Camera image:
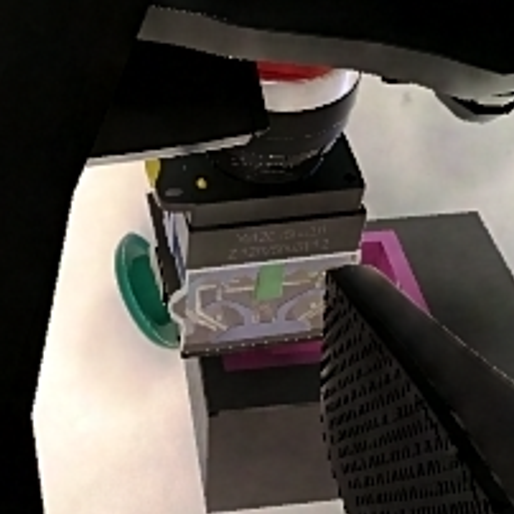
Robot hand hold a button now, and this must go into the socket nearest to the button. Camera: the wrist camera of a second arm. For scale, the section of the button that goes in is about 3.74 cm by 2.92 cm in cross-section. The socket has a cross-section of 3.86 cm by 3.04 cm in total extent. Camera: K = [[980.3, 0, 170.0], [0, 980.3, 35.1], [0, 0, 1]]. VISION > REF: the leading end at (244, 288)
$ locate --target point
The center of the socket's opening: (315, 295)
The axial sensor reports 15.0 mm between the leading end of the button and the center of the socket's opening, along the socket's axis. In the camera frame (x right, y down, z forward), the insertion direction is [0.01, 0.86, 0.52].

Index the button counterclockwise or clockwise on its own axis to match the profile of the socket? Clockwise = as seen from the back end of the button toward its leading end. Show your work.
Across its leading end, its midline runs from (165, 298) to (322, 279)
Matched to the socket, that would run from (164, 293) to (323, 284)
So it's rolled about 4° counterclockwise
Answer: Clockwise

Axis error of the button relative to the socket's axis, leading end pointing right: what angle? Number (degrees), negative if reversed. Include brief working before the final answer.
Leading end at (244, 288)
50 mm back along its center line: (269, 99)
If it were straight, that would be at (252, 84)
The difference has a component of 18.8 px right
At about 5.74 px/mm, that's 18.8 / 5.74 = 3.3 mm
Its back end leans asin(3.3 / 50) = 4° that way, so its leading end points left
Answer: -4

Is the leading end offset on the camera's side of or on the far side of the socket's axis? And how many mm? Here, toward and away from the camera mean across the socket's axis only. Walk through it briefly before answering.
Leading end at (244, 288), socket at (315, 295)
Gap along the axis ≈ 15.0 mm
Pushed straight in, it lands at (243, 340)
Its miss has a component of 52.2 px towards the camera
Scale that way ≈ 3.5 px/mm
Offset = 52.2 / 3.5 = 14.9 mm
Answer: Camera's side, 14.9 mm

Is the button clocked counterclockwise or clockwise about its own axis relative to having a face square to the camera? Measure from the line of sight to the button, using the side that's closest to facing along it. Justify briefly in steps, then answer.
Across its leading end, its midline runs from (165, 298) to (322, 279)
Square to the camera, that would run from (165, 276) to (326, 301)
So it's rolled about 20° counterclockwise
Answer: Counterclockwise

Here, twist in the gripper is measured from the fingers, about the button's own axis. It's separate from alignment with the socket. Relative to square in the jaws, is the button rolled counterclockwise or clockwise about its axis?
Clockwise

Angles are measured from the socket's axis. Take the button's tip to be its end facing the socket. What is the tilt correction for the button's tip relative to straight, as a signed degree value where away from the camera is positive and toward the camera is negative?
-4°
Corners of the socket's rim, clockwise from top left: (219, 254), (381, 240), (422, 340), (241, 357)
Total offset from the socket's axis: 21.1 mm
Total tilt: 6°
